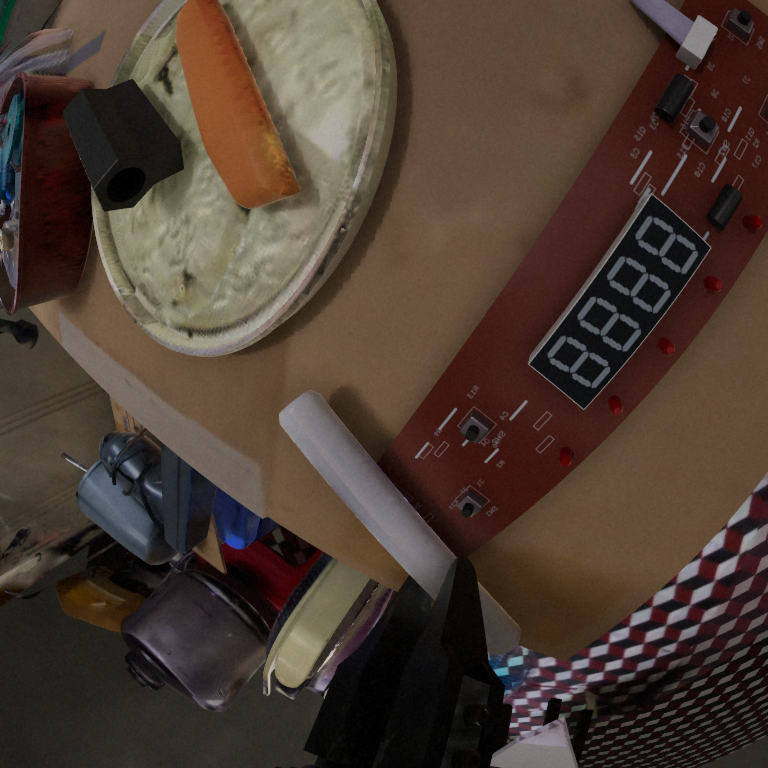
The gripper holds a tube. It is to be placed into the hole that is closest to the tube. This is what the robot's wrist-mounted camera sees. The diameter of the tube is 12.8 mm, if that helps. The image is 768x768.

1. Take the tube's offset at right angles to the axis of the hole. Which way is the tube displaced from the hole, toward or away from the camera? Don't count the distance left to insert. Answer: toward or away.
away
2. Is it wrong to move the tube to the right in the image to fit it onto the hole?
Yes
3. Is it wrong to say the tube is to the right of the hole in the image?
No
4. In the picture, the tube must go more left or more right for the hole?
More left
